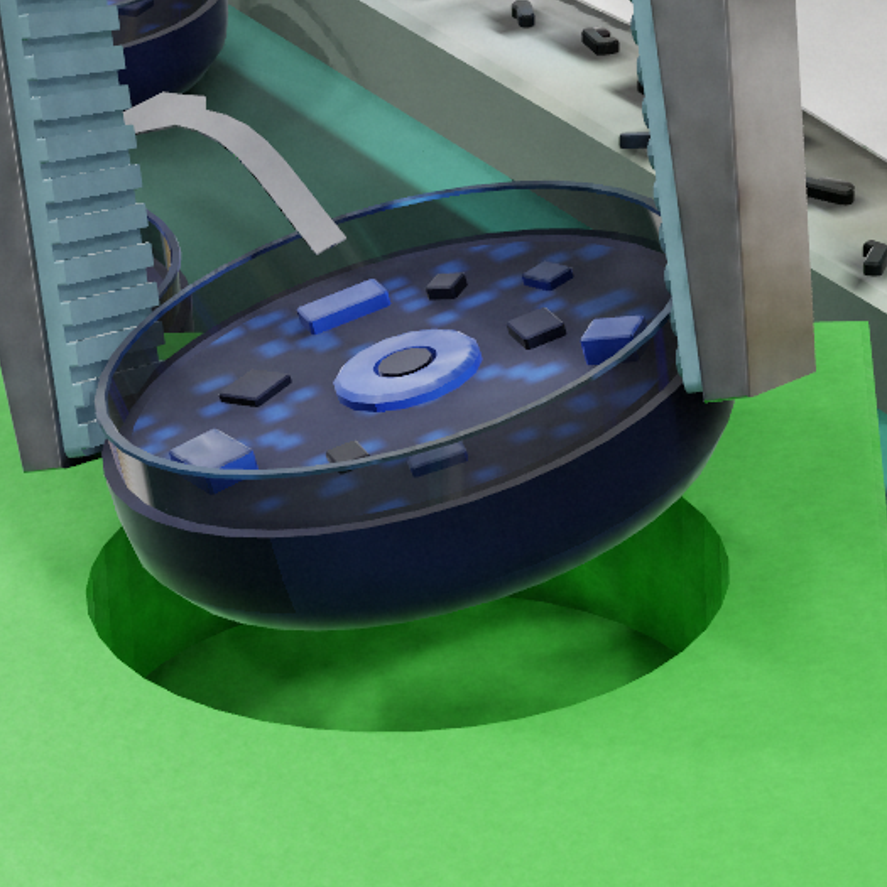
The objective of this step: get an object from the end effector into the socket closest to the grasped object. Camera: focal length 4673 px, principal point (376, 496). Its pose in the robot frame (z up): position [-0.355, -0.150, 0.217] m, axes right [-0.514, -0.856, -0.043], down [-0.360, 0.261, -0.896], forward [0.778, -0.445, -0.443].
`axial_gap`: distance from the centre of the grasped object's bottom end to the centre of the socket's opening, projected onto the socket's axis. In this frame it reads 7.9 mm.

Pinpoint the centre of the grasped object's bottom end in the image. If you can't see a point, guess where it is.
(443, 492)
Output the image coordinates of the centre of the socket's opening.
(407, 574)
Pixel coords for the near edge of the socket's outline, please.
(412, 731)
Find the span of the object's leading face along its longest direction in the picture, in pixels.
573 px
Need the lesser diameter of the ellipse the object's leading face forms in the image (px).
247 px
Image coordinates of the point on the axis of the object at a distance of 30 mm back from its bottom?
(368, 237)
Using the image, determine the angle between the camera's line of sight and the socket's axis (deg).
63 deg
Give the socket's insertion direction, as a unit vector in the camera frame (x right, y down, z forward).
[0.04, 0.90, 0.44]
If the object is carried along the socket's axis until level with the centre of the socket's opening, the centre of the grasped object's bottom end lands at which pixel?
(446, 560)
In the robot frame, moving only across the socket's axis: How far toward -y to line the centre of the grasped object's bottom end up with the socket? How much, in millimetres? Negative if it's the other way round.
-5.1
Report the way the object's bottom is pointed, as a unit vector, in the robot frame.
[-0.11, -0.19, -0.98]
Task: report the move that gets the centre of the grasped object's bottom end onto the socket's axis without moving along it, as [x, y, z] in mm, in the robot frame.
[-0.5, 5.1, 0.0]
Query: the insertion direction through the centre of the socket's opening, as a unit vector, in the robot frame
[0.00, 0.00, -1.00]
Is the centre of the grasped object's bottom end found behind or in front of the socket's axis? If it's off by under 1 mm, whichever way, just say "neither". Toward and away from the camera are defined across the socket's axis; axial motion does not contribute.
Behind
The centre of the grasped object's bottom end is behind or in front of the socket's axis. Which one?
Behind
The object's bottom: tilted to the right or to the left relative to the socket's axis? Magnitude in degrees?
Right, 13 deg
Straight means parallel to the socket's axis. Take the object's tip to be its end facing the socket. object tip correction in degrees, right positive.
-13
